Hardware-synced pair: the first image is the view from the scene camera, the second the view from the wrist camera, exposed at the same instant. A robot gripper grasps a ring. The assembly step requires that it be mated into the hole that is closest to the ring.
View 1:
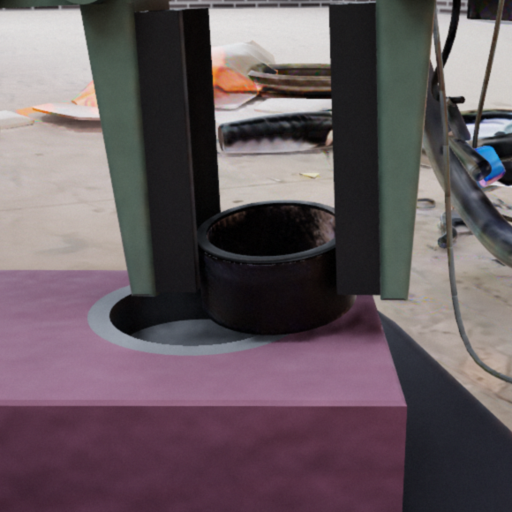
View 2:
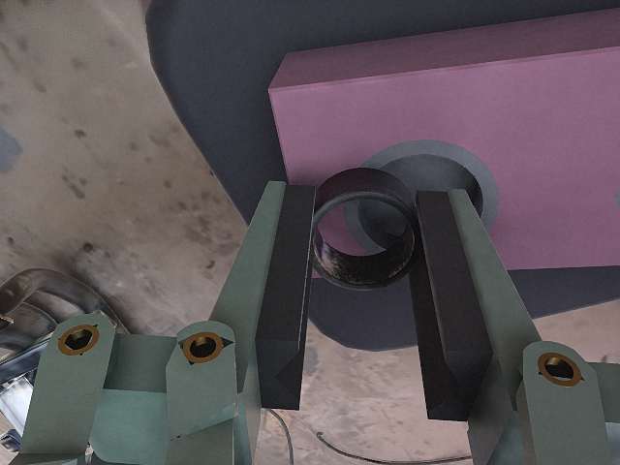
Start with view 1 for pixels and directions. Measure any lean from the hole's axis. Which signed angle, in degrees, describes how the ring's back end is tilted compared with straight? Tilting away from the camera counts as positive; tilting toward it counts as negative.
-7°
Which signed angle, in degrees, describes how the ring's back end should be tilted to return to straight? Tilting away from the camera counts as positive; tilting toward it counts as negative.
+7°
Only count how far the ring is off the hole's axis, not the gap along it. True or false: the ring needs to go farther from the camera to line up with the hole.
True
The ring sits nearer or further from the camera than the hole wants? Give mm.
Nearer, 1.3 mm.
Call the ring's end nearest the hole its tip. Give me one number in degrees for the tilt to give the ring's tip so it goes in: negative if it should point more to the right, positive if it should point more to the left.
+5°
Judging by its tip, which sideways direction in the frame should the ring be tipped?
Left
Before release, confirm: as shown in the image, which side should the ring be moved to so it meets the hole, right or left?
Left
